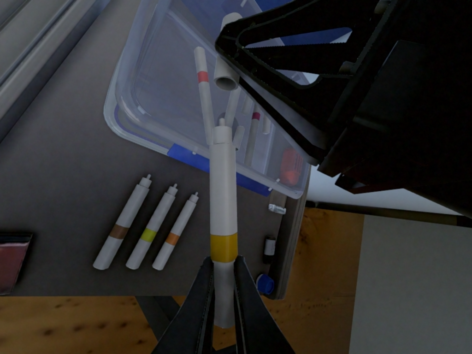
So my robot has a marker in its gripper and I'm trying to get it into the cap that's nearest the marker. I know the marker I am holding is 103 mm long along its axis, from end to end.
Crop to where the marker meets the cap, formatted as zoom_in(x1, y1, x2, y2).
zoom_in(120, 40, 280, 200)
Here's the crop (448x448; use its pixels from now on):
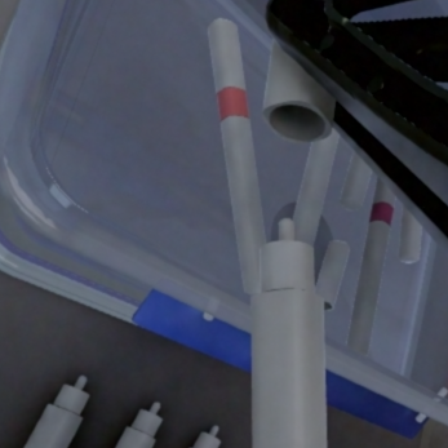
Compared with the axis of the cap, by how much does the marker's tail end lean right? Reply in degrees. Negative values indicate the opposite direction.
8.4
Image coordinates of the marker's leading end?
[286, 218]
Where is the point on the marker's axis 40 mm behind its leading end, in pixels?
[289, 427]
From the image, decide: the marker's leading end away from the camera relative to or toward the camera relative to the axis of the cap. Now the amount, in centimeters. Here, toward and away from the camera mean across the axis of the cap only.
away, 0.07 cm
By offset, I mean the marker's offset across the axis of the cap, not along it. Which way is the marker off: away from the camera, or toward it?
away
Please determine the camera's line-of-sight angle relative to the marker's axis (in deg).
67.1°
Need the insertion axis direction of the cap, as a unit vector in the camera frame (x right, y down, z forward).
[0.12, -0.99, 0.10]
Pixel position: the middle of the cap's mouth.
[297, 123]
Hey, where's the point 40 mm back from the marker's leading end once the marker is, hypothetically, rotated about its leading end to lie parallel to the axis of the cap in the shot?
[257, 426]
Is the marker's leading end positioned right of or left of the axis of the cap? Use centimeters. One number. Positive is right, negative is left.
0.04
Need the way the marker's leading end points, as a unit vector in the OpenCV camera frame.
[-0.02, -1.00, 0.08]
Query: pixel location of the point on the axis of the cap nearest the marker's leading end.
[284, 216]
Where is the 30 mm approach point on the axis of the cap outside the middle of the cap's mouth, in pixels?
[276, 272]
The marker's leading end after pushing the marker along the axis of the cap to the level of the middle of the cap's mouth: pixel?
[299, 125]
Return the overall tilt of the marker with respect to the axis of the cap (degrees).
8.4°
